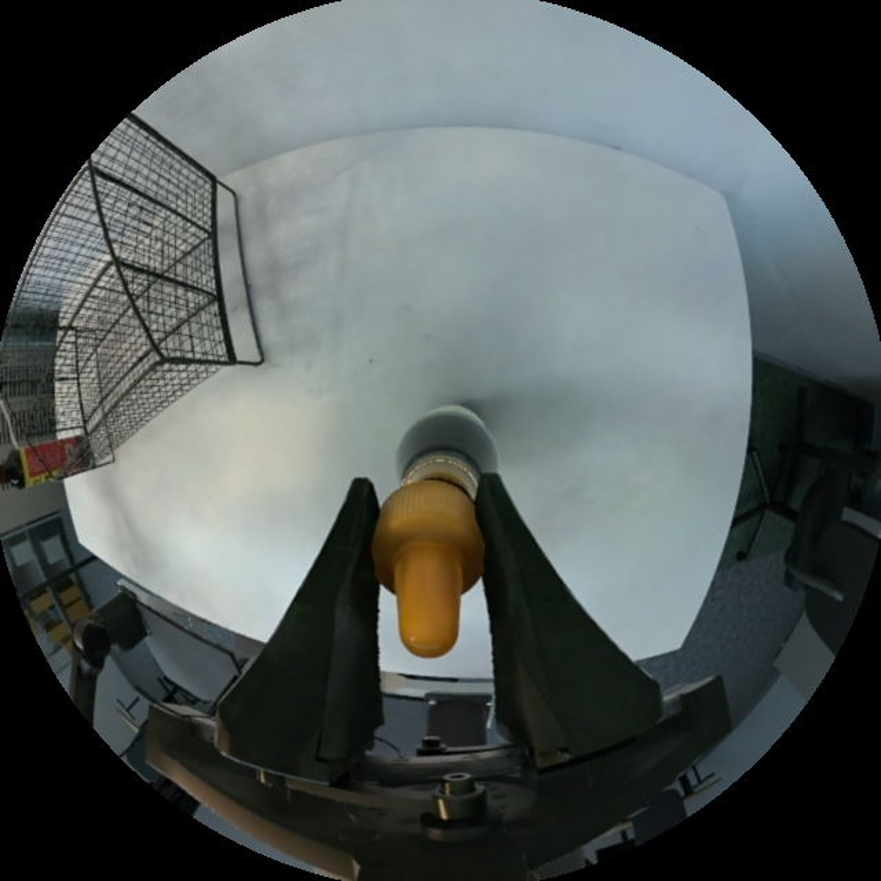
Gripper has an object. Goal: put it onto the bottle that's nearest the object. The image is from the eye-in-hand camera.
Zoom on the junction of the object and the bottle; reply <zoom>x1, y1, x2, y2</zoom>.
<zoom>260, 420, 530, 690</zoom>
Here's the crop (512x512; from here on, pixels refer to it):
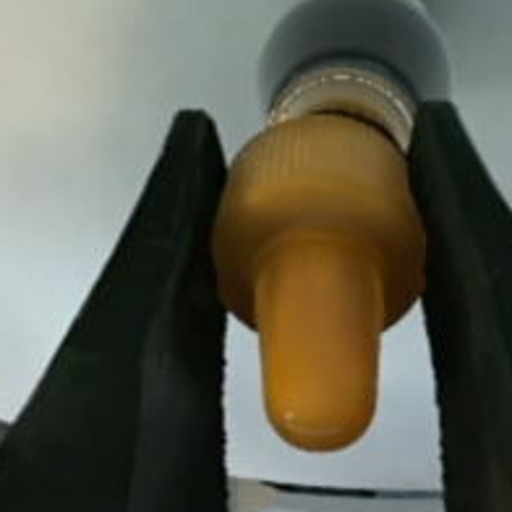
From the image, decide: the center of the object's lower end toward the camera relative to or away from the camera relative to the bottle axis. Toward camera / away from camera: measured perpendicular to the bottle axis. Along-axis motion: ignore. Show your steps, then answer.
Leading end at (318, 201), bottle at (335, 181)
Gap along the axis ≈ 5.0 mm
Pushed straight on, it lands at (321, 189)
Its miss has a component of 10.2 px away from the camera
Scale that way ≈ 5.4 px/mm
Offset = 10.2 / 5.4 = 1.9 mm
So: Away
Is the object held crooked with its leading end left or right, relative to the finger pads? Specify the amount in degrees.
Right, 1°
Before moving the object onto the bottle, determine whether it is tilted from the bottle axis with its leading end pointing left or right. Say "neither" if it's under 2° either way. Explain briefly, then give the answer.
Leading end at (318, 201)
30 mm back along its center line: (319, 330)
If it were straight, that would be at (292, 307)
The difference has a component of 31.7 px right
At about 8.64 px/mm, that's 31.7 / 8.64 = 3.7 mm
Its back end leans asin(3.7 / 30) = 7° that way, so its leading end points left
So: Left
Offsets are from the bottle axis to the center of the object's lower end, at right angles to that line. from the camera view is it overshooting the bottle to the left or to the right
to the left
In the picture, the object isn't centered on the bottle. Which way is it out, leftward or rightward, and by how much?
Leftward, 1.9 mm
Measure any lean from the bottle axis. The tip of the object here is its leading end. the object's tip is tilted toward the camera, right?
yes
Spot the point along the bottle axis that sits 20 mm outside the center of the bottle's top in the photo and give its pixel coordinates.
(323, 237)
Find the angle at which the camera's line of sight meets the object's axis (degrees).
32°
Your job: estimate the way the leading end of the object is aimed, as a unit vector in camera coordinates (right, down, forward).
[-0.04, -0.27, 0.96]
